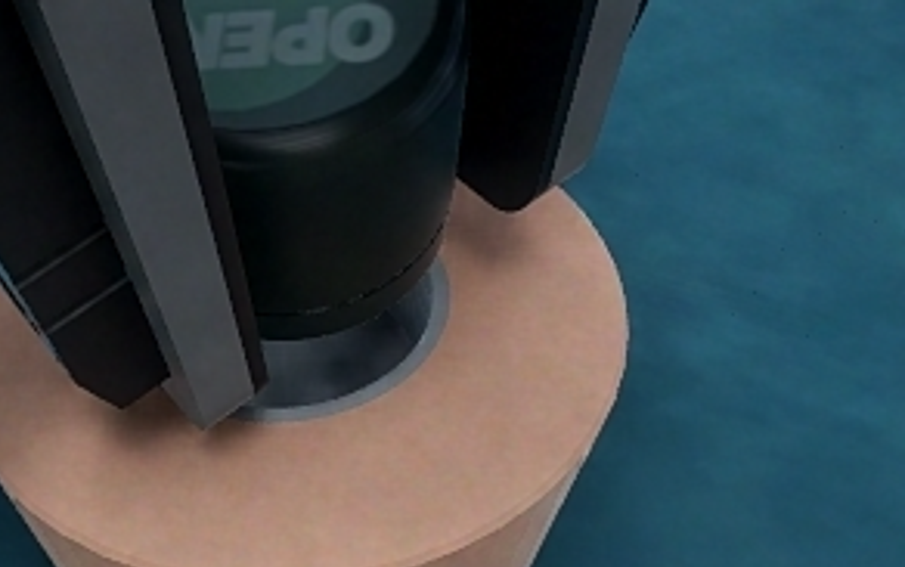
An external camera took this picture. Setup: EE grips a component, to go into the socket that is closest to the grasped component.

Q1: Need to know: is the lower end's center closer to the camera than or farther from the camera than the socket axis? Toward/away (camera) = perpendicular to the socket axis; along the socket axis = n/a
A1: farther

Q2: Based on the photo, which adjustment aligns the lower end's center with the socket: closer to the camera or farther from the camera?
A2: closer

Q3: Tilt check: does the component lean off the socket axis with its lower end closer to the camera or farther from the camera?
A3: farther

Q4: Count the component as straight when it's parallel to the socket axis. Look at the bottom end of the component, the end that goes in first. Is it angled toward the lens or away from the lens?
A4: away

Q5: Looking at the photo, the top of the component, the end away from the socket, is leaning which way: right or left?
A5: left
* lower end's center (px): [296, 219]
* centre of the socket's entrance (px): [282, 293]
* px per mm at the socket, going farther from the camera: 6.7
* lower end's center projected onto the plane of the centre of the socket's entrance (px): [298, 271]
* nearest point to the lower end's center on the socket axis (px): [279, 241]
